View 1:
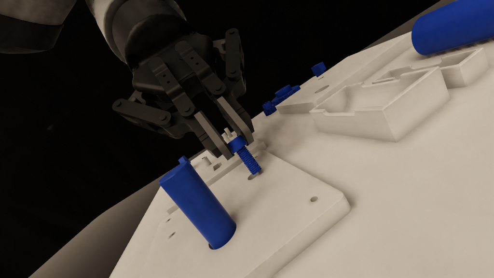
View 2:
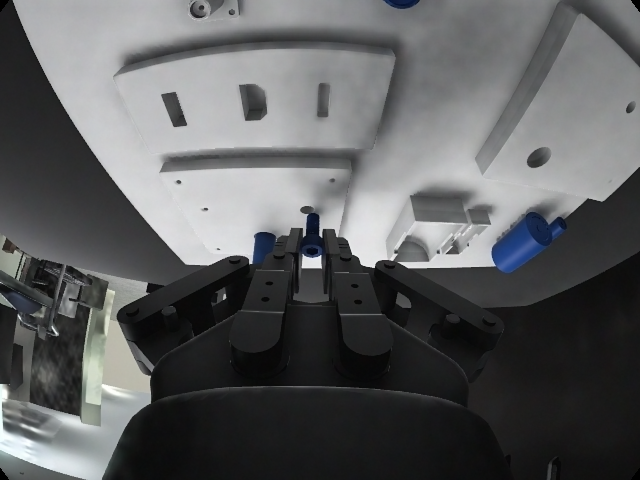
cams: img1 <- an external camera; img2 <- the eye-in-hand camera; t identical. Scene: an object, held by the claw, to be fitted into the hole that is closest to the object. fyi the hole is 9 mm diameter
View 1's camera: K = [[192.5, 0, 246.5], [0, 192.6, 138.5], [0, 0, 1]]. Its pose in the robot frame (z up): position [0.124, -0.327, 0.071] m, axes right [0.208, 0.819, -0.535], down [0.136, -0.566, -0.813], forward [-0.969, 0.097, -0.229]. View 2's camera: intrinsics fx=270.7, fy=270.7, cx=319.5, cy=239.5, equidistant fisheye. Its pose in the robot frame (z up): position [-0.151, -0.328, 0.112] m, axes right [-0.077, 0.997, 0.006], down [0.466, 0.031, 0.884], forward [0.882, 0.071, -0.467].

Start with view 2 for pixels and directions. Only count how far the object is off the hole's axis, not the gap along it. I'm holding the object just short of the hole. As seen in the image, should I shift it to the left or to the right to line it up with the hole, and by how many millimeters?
To the left, 4 mm
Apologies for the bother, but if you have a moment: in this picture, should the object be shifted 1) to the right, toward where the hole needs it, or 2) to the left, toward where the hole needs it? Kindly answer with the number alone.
2
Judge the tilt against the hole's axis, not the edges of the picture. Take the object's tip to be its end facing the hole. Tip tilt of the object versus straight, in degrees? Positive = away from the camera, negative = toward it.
+13°
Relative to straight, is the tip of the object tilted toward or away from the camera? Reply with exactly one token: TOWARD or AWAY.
AWAY
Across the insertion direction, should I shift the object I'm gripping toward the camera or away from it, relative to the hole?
I should shift it toward the camera.
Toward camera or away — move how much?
4 mm toward the camera.
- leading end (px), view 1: (256, 171)
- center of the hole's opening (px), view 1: (252, 175)
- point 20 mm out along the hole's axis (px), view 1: (238, 153)
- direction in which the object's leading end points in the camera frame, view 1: [0.59, 0.81, 0.01]
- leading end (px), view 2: (313, 216)
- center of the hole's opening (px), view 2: (307, 210)
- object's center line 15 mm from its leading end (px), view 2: (312, 234)
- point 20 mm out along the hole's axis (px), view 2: (306, 237)
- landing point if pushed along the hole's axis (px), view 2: (313, 213)
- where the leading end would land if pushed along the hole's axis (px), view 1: (258, 174)
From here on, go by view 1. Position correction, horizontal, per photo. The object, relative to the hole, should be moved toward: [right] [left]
Left
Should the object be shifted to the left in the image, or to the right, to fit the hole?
It should be shifted to the left.
